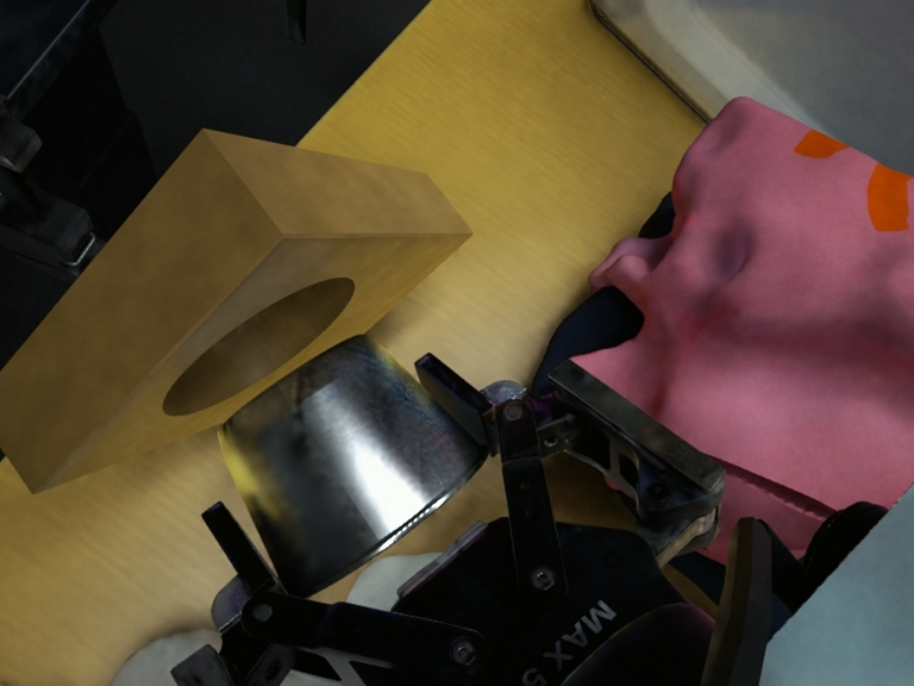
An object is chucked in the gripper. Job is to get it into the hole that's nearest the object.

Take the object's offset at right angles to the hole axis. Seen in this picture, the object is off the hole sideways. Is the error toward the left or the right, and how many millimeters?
Toward the right, 0.8 mm
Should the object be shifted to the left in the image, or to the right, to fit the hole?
It should be shifted to the left.
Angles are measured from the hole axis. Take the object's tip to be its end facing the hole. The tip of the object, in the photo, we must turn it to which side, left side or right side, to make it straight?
left
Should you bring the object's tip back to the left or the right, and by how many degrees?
The left, 2°
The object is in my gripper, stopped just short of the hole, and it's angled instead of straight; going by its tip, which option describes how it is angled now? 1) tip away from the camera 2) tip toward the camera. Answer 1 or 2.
2
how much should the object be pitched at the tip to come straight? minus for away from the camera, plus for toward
-6°
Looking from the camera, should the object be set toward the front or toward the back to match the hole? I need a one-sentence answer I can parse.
It should be set toward the front.
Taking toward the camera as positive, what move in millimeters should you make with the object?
16.1 mm
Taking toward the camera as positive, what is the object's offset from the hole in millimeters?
-16.1 mm
